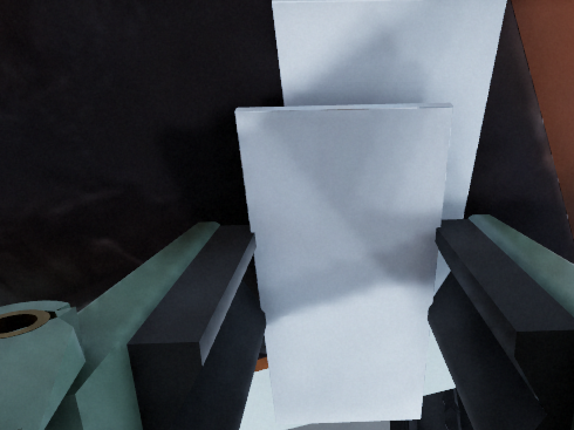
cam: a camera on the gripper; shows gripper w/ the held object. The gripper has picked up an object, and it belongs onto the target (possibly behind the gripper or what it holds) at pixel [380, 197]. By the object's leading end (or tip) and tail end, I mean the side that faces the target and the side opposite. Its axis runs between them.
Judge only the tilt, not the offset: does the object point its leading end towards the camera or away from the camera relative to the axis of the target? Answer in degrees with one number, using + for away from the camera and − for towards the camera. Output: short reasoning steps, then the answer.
Leading end at [346, 291]
10 mm back along its center line: [348, 322]
If it were straight, that would be at [345, 331]
The difference has a component of 7.5 px towards the camera
At about 3.14 px/mm, that's 7.5 / 3.14 = 2.4 mm
Its tail end leans asin(2.4 / 10) = 14° that way, so its leading end points away from the camera
Answer: 14

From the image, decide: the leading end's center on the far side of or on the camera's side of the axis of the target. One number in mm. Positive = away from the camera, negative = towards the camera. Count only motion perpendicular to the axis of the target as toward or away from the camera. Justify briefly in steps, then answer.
Leading end at [346, 291], target at [380, 197]
Gap along the axis ≈ 13.9 mm
Pushed straight on, it lands at [347, 243]
Its miss has a component of 45.6 px away from the camera
Scale that way ≈ 3.52 px/mm
Offset = 45.6 / 3.52 = 13.0 mm
Answer: 13.0

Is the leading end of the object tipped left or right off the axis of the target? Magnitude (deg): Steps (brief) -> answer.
Leading end at [346, 291]
10 mm back along its center line: [348, 322]
If it were straight, that would be at [345, 331]
The difference has a component of 3.3 px right
At about 5.25 px/mm, that's 3.3 / 5.25 = 0.6 mm
Its tail end leans asin(0.6 / 10) = 3° that way, so its leading end points left
Answer: left, 3°

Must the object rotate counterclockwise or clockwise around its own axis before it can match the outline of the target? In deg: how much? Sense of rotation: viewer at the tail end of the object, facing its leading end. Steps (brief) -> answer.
Across its leading end, its midline runs from [260, 294] to [431, 288]
Matched to the target, that would run from [260, 294] to [431, 287]
So it's rolled about 1° clockwise
Answer: counterclockwise, 1°

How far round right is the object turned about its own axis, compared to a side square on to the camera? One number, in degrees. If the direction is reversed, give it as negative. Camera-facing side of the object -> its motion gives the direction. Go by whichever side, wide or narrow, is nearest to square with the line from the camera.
3
